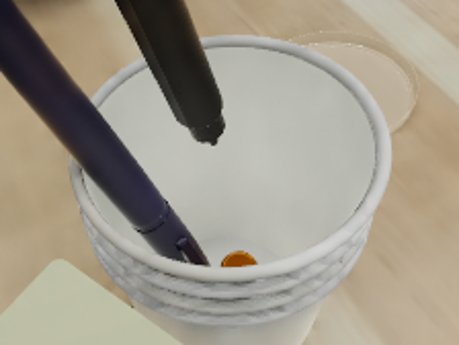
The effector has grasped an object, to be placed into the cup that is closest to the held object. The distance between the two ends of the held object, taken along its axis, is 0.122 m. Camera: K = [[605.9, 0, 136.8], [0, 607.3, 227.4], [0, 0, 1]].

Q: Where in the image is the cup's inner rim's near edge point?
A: (227, 266)
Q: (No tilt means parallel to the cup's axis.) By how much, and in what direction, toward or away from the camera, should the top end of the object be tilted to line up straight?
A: 10° away from the camera
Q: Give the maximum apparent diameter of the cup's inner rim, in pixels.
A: 298 px
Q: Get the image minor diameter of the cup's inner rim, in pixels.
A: 223 px
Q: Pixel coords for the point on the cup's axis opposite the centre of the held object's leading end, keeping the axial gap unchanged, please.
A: (224, 134)
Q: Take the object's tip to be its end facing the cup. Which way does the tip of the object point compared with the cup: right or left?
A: Right
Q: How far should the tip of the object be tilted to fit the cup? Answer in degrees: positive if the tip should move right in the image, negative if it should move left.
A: -12°
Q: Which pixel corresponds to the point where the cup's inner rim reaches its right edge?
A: (379, 133)
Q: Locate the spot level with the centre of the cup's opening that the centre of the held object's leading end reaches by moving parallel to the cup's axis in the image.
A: (214, 147)
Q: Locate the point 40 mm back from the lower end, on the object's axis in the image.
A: (164, 31)
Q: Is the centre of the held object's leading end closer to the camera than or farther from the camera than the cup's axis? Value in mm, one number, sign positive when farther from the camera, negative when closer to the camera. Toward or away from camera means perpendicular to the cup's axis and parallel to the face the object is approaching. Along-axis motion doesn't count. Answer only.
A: -2.8
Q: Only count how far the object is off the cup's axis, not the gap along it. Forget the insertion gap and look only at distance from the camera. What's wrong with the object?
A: Too close to the camera.
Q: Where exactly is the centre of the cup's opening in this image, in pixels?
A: (224, 138)
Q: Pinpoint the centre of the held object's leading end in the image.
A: (214, 143)
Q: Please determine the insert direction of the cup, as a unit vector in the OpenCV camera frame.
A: [0.12, 0.57, 0.81]
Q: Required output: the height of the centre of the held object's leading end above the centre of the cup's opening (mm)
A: 1.5 mm
